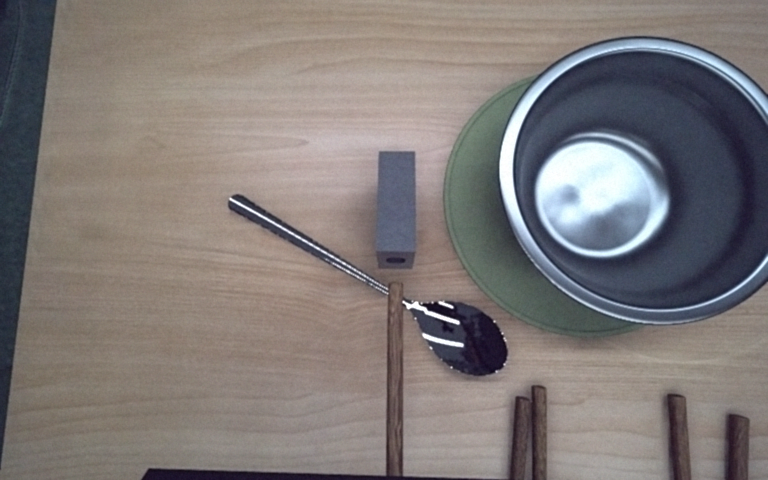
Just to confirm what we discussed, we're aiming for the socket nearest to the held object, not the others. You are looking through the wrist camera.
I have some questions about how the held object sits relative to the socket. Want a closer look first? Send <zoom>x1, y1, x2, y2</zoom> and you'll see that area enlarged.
<zoom>350, 240, 460, 350</zoom>
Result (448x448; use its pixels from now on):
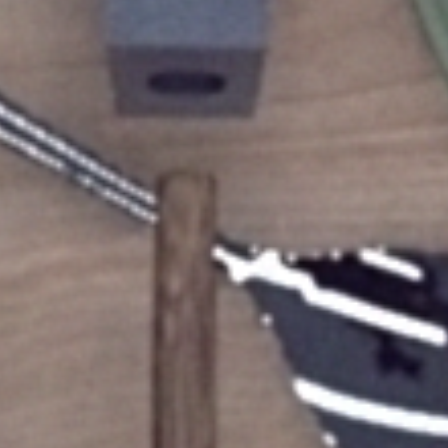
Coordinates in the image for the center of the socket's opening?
(186, 83)
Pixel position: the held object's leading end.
(185, 177)
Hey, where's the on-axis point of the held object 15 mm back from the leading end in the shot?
(184, 303)
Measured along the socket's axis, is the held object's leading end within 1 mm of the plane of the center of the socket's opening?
No
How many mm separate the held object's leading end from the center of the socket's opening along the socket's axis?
10.5 mm
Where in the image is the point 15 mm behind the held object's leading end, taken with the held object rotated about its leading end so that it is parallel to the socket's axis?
(184, 306)
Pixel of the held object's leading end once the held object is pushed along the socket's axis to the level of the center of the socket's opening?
(186, 91)
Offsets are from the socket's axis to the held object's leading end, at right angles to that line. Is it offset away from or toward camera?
Away
